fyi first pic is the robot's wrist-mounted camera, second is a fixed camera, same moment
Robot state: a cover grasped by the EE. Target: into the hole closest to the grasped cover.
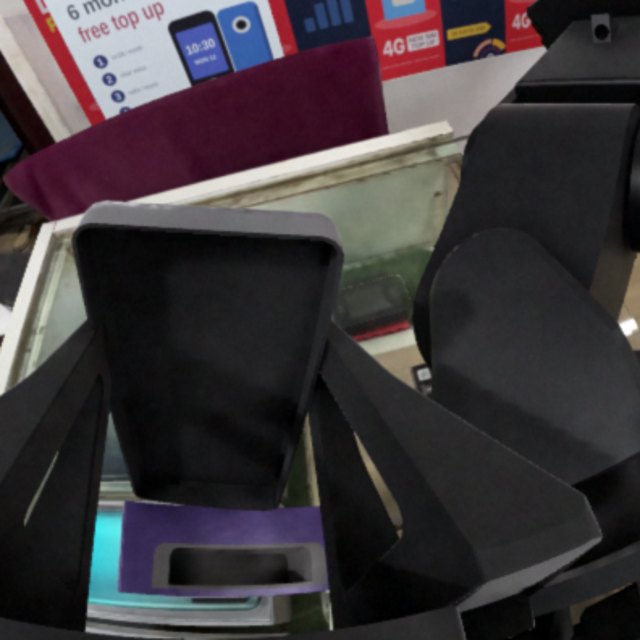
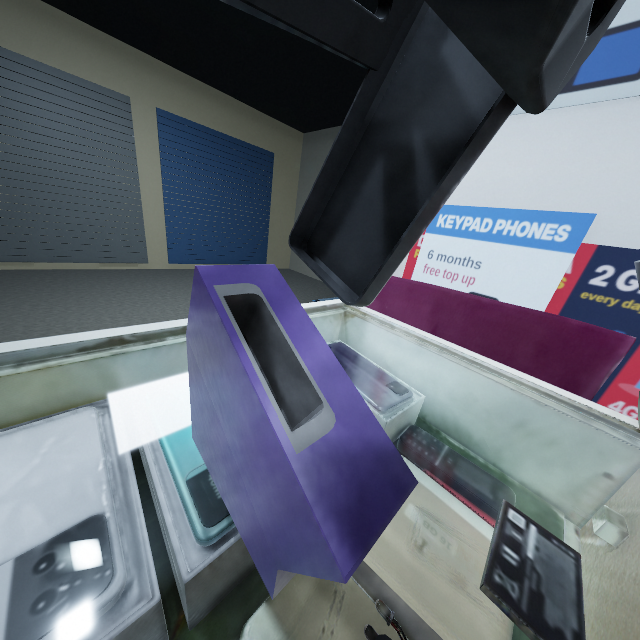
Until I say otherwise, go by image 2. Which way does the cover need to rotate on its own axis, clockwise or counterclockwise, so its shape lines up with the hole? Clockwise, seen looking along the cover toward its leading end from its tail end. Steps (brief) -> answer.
Across its leading end, its midline runs from (294, 247) to (356, 309)
Matched to the hole, that would run from (290, 246) to (360, 310)
So it's rolled about 7° clockwise
=> counterclockwise
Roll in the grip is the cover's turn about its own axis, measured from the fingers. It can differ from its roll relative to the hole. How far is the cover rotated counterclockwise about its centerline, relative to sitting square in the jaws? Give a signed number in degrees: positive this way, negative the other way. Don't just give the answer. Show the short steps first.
Across its leading end, its midline runs from (294, 247) to (356, 309)
Square in the fingers, that would run from (290, 246) to (360, 310)
So it's rolled about 6° clockwise
=> -6
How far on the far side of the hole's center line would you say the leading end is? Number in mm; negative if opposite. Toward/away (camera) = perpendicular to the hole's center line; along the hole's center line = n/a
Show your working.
Image 2: leading end at (321, 274), hole at (272, 349)
Image 1: leading end at (207, 495), hole at (242, 567)
Let g be the gap along the axis, d the offset away from image 2's camera, and s the offset to the right in image 2
s ≈ 1.6 mm
In image 2 it looks 34.4 mm out along the axis: 0.61 g + 0.79 d - 0.01 s = 34.4
In image 1 it looks -27.5 mm across the axis (down is positive): -0.9 d - 0.43 s = -27.5
Solving: g = 17.8 mm, d = 29.8 mm
=> 29.8
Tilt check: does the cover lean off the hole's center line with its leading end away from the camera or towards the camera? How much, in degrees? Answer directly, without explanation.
towards, 16 degrees
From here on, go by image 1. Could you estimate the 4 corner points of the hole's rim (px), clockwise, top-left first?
(169, 546), (310, 546), (312, 581), (168, 584)
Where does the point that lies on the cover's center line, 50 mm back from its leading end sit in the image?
(207, 419)
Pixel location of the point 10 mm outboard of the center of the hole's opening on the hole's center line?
(249, 565)
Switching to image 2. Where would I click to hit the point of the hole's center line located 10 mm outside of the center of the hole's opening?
(281, 332)
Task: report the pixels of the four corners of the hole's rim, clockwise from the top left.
(222, 296), (258, 292), (327, 410), (291, 432)
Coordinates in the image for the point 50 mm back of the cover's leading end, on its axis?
(403, 135)
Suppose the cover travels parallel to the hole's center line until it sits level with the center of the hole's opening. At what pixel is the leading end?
(303, 304)
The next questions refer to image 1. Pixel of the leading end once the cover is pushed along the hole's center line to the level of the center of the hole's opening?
(198, 504)
